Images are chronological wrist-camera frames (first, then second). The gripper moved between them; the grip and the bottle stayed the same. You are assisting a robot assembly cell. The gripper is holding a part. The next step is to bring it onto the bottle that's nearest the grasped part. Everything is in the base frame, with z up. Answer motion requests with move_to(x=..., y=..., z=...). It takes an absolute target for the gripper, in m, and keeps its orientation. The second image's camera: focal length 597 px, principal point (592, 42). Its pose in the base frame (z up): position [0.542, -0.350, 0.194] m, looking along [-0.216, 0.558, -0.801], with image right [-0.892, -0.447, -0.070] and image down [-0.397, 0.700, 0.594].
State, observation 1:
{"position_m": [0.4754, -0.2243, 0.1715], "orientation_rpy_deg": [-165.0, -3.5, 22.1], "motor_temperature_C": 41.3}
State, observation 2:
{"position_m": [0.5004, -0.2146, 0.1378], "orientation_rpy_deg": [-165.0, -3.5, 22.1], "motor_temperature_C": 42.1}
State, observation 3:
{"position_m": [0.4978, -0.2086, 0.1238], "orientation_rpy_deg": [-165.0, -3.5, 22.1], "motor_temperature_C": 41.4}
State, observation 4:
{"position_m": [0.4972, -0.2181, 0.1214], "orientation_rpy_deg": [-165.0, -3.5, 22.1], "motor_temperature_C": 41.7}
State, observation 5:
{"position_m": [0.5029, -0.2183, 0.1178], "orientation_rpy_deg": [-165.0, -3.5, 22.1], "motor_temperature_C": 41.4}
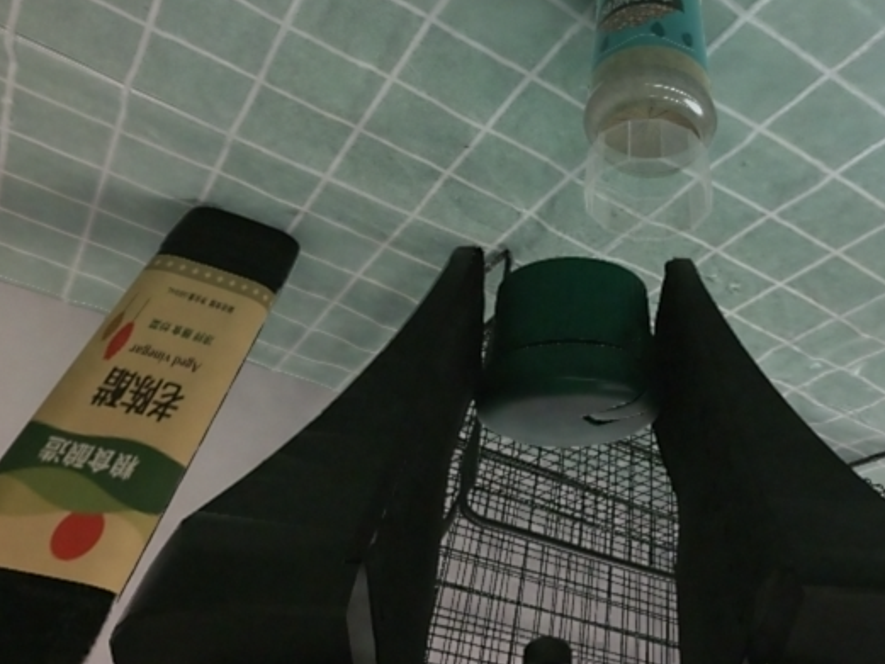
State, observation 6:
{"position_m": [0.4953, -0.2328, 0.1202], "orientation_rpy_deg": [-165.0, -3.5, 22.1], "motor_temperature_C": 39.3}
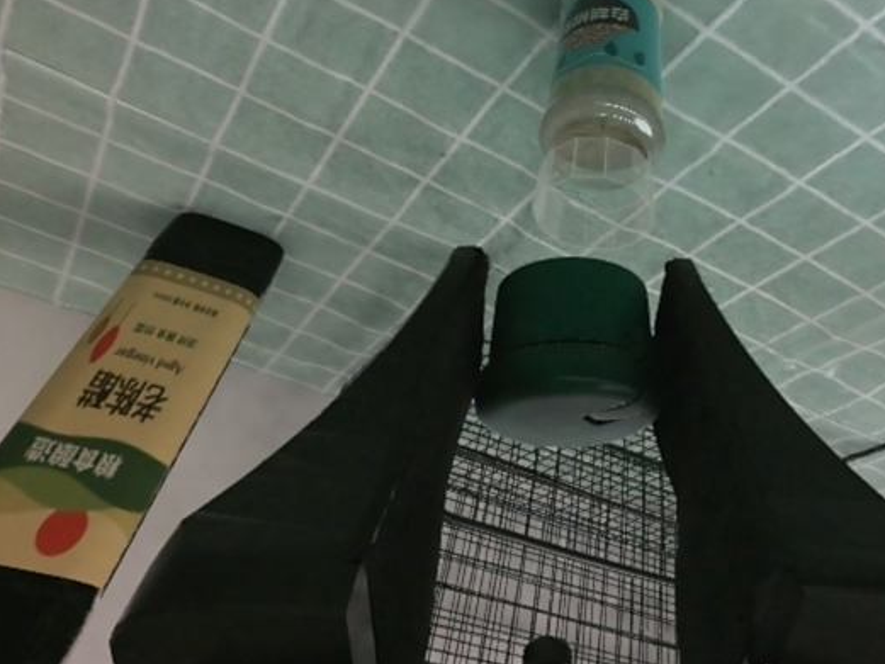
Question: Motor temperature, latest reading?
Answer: 39.3 C

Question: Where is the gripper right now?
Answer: [0.4953, -0.2328, 0.1202]
